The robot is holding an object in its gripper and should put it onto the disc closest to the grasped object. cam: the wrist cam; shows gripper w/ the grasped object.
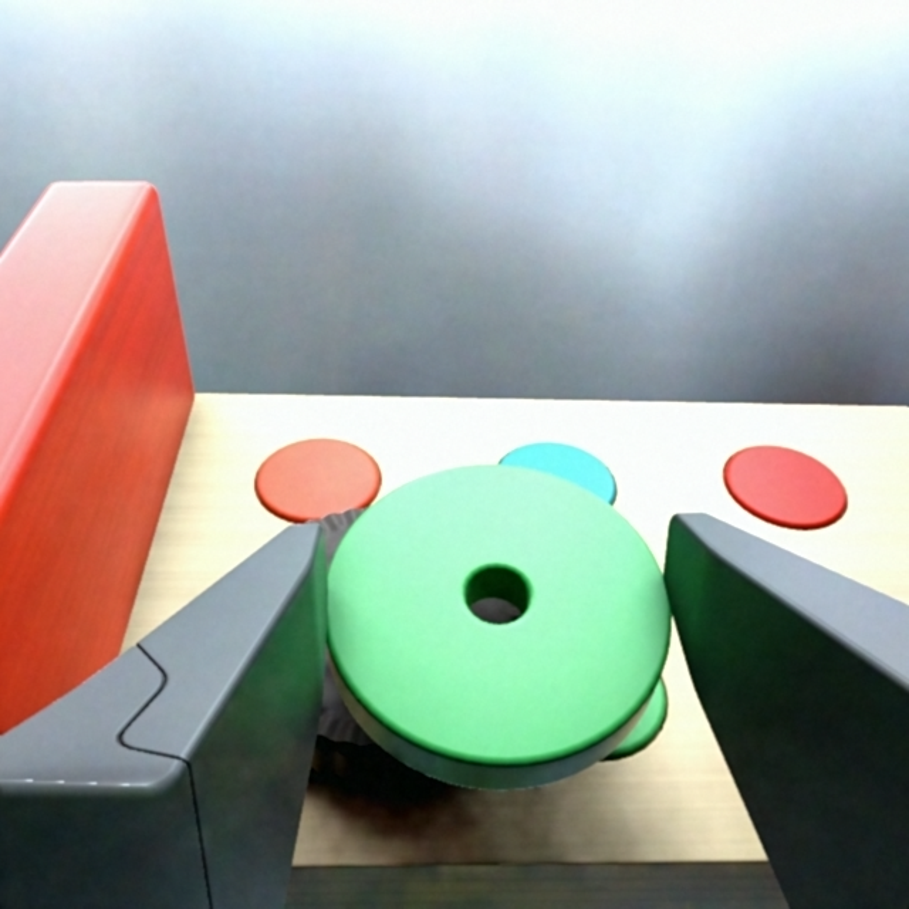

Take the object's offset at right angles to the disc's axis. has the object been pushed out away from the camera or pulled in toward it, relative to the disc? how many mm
pulled in toward the camera, 8 mm
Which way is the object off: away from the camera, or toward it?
toward
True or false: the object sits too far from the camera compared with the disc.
False
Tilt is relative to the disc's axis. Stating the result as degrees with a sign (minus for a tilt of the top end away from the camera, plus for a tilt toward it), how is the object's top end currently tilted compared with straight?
+7°
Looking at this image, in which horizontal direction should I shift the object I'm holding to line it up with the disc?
To the left.
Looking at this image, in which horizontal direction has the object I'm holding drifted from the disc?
To the right.
